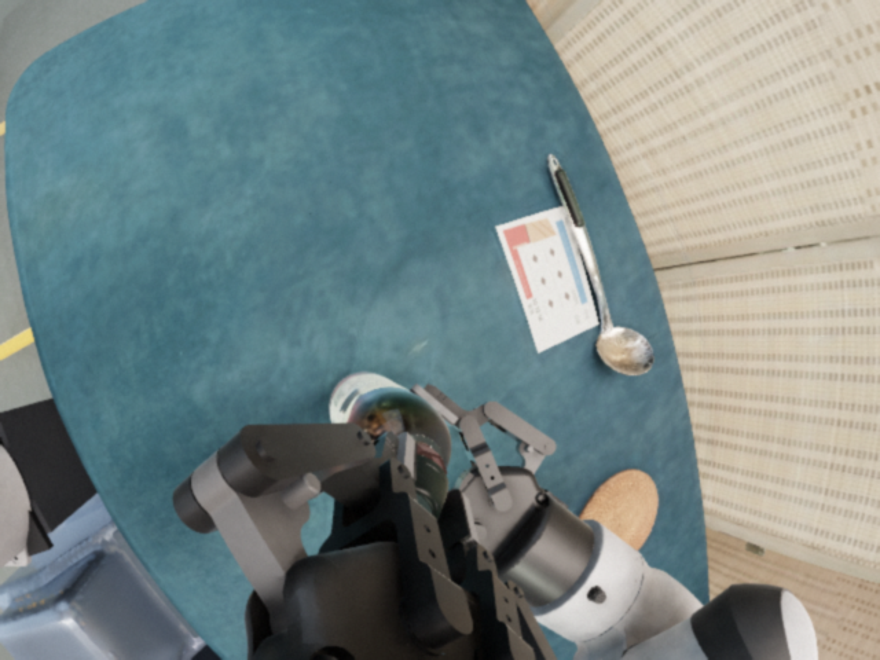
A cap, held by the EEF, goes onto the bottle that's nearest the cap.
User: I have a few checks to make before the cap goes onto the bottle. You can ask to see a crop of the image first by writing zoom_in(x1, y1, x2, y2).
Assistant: zoom_in(350, 400, 490, 540)
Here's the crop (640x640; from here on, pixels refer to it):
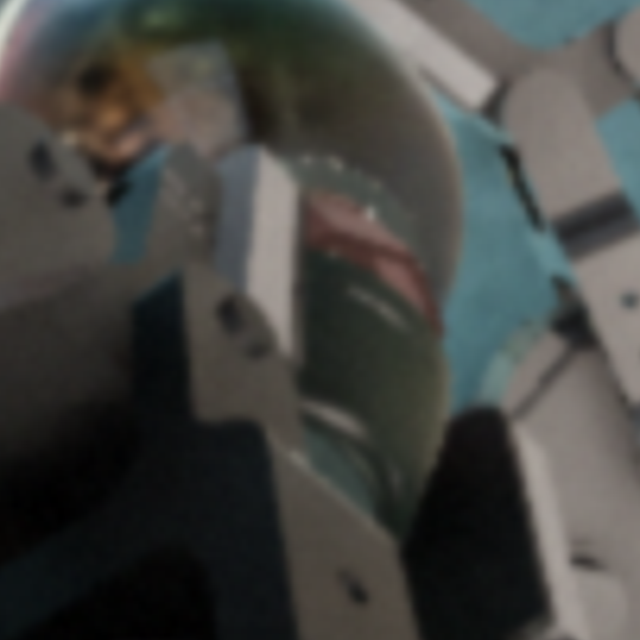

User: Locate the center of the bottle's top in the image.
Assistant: [334, 339]

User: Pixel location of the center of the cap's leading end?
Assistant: [301, 361]

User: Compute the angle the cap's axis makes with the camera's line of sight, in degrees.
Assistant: 45°

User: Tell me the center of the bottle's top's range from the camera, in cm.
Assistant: 20.0 cm

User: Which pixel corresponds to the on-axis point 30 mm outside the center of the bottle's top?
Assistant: [428, 443]

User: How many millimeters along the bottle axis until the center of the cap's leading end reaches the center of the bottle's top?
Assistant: 17 mm

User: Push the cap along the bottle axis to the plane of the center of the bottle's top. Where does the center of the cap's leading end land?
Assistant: [258, 307]

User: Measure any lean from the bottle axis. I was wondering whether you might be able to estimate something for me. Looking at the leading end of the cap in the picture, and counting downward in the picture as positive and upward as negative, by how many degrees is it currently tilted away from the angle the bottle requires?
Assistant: -20°

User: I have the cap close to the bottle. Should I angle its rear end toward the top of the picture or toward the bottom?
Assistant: Top

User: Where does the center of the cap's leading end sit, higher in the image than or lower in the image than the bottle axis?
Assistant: Higher

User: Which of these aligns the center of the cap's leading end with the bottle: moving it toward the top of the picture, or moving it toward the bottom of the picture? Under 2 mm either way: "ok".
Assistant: Down

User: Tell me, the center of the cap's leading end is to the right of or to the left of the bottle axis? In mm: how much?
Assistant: Left, 8 mm

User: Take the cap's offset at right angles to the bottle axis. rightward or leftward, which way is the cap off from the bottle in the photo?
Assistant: leftward

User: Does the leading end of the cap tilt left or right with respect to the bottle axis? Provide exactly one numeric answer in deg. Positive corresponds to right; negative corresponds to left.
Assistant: 31

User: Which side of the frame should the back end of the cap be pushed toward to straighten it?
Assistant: Right
